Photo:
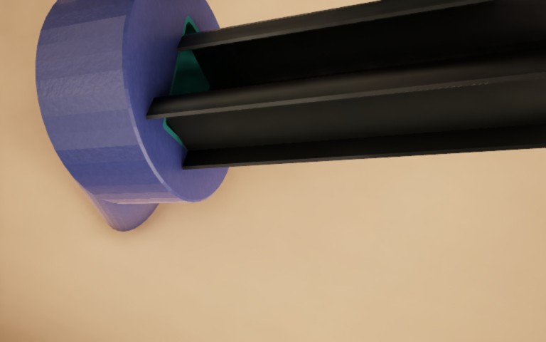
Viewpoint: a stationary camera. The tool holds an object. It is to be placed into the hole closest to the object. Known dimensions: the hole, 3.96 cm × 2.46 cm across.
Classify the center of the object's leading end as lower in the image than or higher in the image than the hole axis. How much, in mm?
2.5 mm lower
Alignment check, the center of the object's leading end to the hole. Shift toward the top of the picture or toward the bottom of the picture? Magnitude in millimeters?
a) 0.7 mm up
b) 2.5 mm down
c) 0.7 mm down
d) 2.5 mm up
d
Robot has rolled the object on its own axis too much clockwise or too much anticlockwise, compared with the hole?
clockwise
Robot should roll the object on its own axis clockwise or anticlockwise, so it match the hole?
anticlockwise
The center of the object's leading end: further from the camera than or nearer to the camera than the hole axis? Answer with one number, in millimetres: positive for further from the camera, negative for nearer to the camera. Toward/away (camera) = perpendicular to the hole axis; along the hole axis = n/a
-9.4
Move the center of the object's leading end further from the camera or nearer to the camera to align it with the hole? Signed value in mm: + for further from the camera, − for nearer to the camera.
9.4
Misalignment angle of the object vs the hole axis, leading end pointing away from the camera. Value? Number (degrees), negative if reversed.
1
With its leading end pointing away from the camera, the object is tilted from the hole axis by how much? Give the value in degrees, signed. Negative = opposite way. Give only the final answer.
1
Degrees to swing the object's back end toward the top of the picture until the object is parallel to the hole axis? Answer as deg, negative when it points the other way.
-1
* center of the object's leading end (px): (183, 99)
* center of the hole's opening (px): (195, 90)
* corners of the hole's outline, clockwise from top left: (187, 18), (218, 65), (202, 160), (165, 123)
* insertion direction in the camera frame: [-0.96, 0.04, 0.29]
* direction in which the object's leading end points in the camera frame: [-0.95, 0.05, 0.31]
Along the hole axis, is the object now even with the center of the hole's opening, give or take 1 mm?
yes
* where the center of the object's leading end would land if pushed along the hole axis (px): (182, 99)
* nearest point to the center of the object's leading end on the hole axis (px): (196, 90)
